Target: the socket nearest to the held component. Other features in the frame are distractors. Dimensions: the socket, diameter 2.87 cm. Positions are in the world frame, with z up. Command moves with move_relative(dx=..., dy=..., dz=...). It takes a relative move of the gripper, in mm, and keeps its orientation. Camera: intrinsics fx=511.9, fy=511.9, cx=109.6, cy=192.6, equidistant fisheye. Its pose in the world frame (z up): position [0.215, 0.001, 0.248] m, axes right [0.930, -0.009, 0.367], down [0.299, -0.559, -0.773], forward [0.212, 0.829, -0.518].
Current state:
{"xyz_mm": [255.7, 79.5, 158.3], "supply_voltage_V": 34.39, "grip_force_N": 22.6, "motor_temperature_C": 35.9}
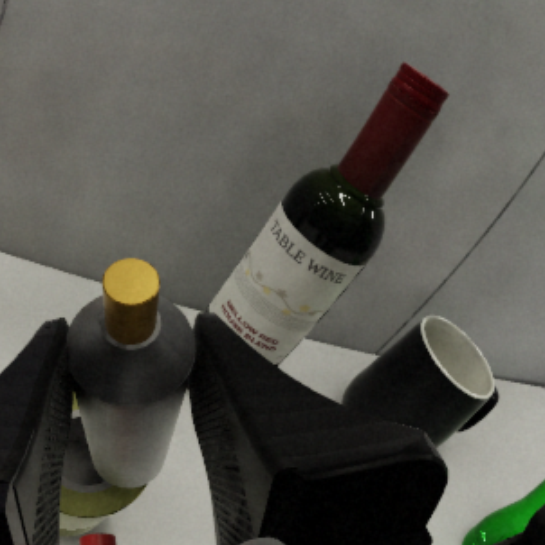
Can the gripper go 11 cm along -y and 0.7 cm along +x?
move_relative(dx=7.0, dy=-110.0, dz=0.0)
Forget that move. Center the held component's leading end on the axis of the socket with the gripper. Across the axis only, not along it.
move_relative(dx=-15.3, dy=1.5, dz=-2.5)
